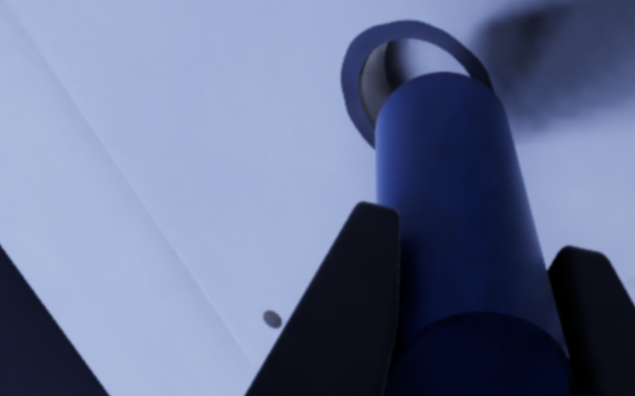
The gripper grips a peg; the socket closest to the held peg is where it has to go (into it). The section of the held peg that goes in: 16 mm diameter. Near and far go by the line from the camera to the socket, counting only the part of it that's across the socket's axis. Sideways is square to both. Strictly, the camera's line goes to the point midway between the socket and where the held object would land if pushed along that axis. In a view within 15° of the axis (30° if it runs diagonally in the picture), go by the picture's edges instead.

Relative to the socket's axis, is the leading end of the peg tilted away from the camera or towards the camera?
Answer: Away
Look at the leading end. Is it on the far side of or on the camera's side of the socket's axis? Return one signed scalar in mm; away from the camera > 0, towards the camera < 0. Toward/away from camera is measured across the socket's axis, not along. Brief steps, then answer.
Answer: Leading end at [441, 132], socket at [418, 100]
Gap along the axis ≈ 9.4 mm
Pushed straight in, it lands at [470, 98]
Its miss has a component of 35.9 px towards the camera
Scale that way ≈ 6.43 px/mm
Offset = 35.9 / 6.43 = 5.6 mm
=> -5.6
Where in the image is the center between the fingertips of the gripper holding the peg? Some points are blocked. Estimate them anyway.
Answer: [449, 255]
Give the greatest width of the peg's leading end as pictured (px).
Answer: 134
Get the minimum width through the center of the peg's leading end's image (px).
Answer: 120
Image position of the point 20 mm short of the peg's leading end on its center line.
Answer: [452, 215]
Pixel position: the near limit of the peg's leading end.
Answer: [479, 79]
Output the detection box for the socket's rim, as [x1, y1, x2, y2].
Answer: [358, 39, 479, 158]
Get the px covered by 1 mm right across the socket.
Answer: 7.8
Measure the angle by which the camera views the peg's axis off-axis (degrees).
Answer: 26
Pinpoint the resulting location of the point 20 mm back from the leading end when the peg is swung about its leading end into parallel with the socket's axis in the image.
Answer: [369, 217]
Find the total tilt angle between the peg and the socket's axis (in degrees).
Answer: 26
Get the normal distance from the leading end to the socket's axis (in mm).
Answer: 7.4
